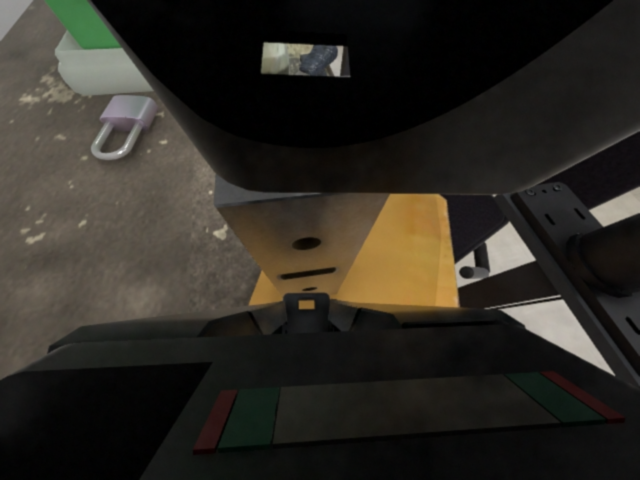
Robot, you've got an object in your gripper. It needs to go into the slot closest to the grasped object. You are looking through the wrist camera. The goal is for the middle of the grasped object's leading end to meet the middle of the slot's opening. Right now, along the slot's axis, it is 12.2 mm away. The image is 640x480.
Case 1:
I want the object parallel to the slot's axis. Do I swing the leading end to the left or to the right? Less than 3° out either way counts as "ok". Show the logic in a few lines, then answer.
Leading end at (306, 292)
10 mm back along its center line: (306, 312)
If it were straight, that would be at (308, 312)
The difference has a component of 2.1 px to the left
At about 2.0 px/mm, that's 2.1 / 2.0 = 1.0 mm
Its tail end leans asin(1.0 / 10) = 6° that way, so its leading end points to the right
=> left
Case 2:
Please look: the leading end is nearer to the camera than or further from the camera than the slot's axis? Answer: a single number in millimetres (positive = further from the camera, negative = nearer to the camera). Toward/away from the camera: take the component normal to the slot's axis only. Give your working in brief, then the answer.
Leading end at (306, 292), slot at (308, 273)
Gap along the axis ≈ 12.2 mm
Pushed straight in, it lands at (303, 270)
Its miss has a component of 4.1 px nearer to the camera
Scale that way ≈ 0.51 px/mm
Offset = 4.1 / 0.51 = 8.0 mm
=> -8.0
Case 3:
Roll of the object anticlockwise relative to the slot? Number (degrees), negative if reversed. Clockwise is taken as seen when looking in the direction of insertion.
-10
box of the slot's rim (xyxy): [278, 266, 337, 280]
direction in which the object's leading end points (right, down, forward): [-0.04, -0.92, 0.38]
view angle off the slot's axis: 74°
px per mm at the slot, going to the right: 1.7
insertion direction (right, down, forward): [-0.15, -0.90, 0.42]
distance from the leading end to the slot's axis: 8.4 mm
